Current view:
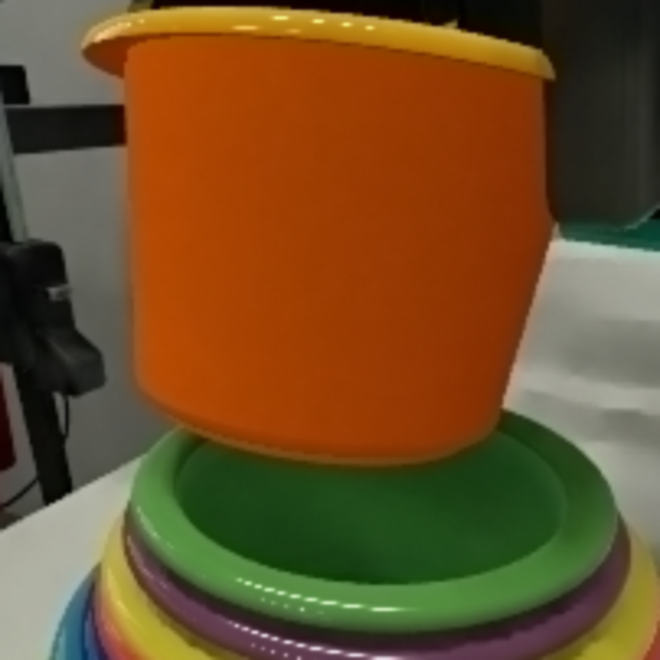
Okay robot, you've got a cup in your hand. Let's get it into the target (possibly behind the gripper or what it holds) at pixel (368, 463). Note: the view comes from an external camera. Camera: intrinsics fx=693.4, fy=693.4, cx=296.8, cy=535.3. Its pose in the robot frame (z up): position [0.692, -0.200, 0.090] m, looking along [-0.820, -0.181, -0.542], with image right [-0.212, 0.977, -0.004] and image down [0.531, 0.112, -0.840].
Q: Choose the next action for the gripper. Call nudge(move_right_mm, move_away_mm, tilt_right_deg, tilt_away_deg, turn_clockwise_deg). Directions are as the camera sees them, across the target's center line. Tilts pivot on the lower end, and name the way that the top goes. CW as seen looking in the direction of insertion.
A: nudge(6.5, -4.7, -6, -7, 0)
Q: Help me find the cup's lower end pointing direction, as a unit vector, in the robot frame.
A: [0.14, -0.08, -0.99]
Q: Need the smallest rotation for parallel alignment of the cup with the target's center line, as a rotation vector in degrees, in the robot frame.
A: [5, 8, 0]
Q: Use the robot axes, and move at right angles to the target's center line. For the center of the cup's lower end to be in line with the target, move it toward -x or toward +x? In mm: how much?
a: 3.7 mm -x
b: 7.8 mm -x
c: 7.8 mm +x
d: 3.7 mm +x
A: d
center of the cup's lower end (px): [315, 410]
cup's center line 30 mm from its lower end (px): [350, 122]
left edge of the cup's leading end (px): [150, 390]
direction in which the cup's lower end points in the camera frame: [-0.11, 0.89, 0.43]
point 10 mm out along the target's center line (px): [373, 382]
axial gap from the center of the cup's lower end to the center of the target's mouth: 4.5 mm
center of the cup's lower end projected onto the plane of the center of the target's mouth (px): [315, 445]
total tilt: 9.5°
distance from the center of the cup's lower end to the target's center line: 8.0 mm
